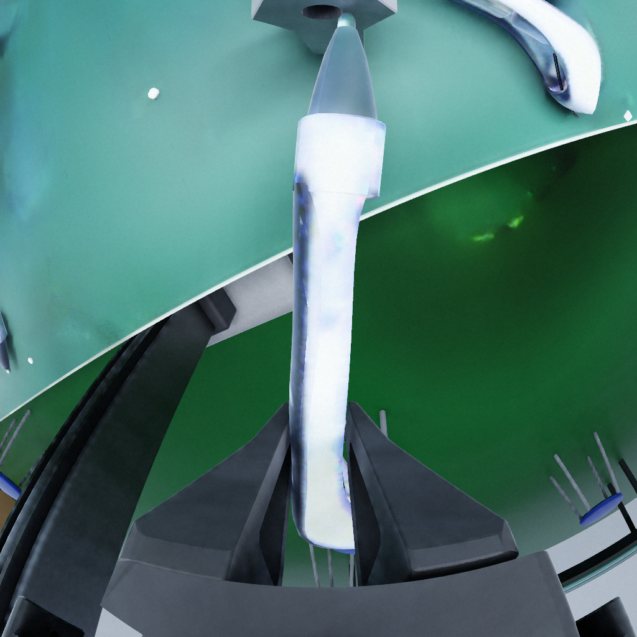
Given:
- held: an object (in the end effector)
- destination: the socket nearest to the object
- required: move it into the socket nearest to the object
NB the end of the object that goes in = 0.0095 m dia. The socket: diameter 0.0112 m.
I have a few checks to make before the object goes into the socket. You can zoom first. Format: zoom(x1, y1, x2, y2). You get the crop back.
zoom(270, 0, 410, 140)
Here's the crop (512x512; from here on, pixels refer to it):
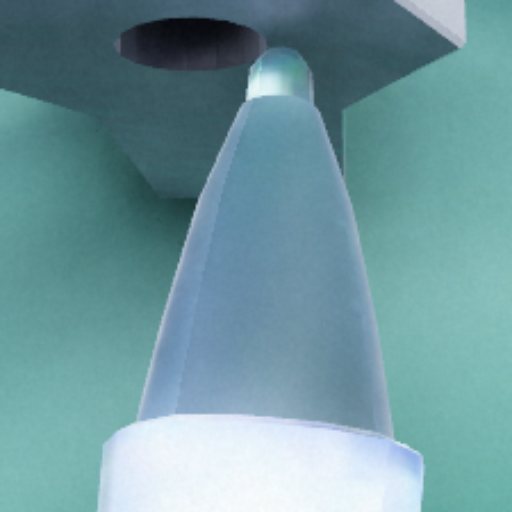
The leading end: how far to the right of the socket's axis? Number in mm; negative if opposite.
6
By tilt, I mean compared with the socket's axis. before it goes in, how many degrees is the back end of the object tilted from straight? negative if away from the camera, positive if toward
+10°
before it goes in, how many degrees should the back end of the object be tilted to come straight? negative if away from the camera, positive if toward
-10°
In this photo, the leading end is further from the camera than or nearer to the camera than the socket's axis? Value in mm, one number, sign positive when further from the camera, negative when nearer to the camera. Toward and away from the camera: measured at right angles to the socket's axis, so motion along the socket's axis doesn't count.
-4
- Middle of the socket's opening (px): (190, 45)
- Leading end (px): (280, 54)
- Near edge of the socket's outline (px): (187, 17)
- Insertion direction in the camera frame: [0.00, -0.87, -0.49]
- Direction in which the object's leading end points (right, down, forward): [0.02, -0.94, -0.34]
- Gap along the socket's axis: 3 mm
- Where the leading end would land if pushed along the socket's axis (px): (280, 26)
